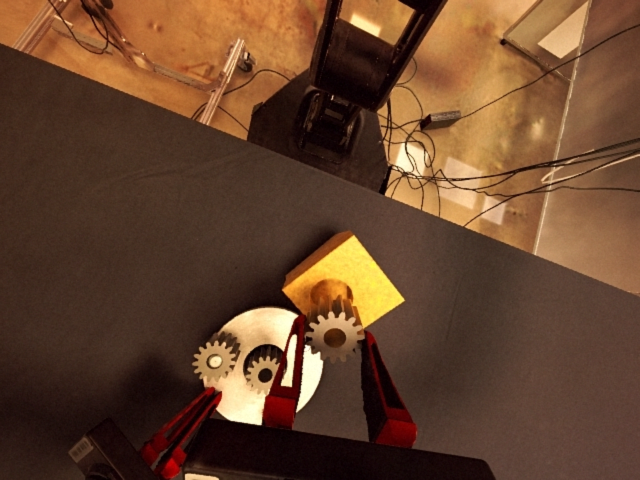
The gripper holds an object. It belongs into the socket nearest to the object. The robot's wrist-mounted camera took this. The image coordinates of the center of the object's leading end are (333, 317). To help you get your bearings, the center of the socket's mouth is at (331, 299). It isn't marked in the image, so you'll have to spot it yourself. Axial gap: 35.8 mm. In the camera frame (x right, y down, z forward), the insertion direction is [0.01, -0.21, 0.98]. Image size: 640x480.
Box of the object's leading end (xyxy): [307, 293, 359, 339]
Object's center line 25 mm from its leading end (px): (334, 337)
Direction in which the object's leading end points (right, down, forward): [0.01, -0.22, 0.98]
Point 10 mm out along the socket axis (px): (331, 304)
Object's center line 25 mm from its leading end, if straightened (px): (334, 337)
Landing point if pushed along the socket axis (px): (331, 296)
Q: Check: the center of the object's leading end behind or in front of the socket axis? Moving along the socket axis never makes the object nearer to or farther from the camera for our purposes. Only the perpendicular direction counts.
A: In front
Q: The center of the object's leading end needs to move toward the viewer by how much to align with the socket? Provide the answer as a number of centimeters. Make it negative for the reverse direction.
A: -0.3
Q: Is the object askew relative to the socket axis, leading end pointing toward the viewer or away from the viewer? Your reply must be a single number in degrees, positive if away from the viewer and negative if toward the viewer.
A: -1
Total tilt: 1°
